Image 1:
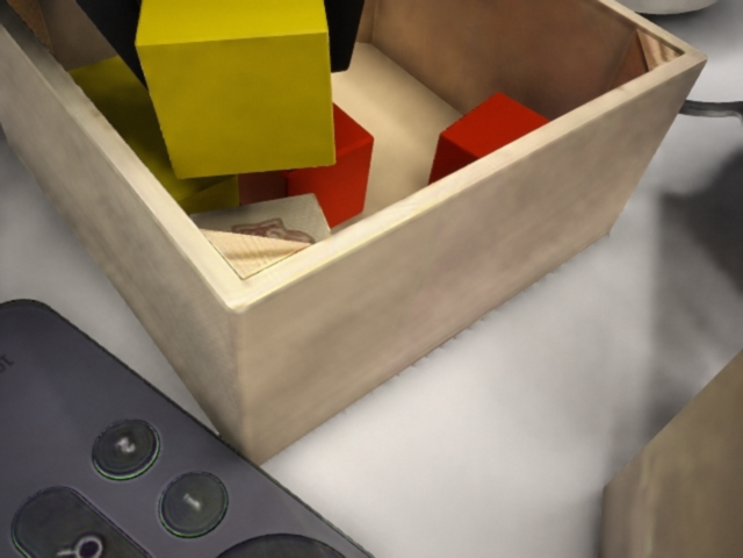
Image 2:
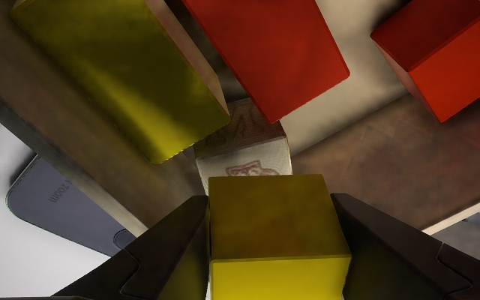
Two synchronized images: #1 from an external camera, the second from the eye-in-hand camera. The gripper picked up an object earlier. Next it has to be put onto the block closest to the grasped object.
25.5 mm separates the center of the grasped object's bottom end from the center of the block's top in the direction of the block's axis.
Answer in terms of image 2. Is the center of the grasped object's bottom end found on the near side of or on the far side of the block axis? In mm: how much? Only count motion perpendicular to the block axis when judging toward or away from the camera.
near side, 10.0 mm

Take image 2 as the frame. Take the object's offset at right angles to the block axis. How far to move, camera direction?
10.0 mm away from the camera.

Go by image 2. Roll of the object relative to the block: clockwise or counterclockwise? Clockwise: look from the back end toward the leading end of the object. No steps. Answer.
clockwise

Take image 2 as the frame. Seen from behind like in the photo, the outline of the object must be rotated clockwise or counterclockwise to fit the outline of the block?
counterclockwise

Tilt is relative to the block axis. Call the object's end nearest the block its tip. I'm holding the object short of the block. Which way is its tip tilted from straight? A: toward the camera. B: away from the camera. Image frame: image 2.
B

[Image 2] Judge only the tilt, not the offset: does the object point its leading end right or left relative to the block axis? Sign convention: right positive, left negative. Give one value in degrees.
+5.4

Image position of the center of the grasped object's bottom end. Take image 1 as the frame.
[255, 124]

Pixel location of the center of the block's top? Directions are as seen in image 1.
[268, 247]

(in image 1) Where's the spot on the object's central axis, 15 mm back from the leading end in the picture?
[243, 55]

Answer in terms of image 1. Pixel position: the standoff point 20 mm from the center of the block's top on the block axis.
[267, 179]

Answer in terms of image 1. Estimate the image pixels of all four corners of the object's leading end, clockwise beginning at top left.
[183, 86], [322, 75], [336, 166], [175, 180]

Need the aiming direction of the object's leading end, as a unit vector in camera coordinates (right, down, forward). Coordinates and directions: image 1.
[0.00, 0.63, 0.77]

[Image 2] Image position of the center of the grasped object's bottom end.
[262, 216]

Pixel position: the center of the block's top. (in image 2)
[249, 181]

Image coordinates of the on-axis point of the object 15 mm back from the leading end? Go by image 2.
[269, 259]

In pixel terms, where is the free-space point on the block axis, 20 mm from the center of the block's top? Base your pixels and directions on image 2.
[262, 226]

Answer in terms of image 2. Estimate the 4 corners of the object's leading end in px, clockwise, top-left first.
[208, 175], [322, 172], [308, 251], [208, 255]

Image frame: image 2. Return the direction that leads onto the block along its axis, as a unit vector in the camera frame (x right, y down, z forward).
[-0.18, -0.60, 0.78]

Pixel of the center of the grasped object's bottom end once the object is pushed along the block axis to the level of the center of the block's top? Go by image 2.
[244, 158]

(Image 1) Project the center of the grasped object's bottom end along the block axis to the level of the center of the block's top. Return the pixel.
[258, 214]

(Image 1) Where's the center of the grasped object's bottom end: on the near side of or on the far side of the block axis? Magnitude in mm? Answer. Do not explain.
far side, 9.9 mm

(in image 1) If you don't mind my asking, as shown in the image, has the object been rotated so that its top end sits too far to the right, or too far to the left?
Its top end sits 6.0° too far to the left.

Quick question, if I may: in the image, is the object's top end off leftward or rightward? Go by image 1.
It is off 6.0° leftward.

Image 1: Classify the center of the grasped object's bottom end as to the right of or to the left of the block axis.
left

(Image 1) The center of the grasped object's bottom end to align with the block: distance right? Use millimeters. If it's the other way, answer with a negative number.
+2.1
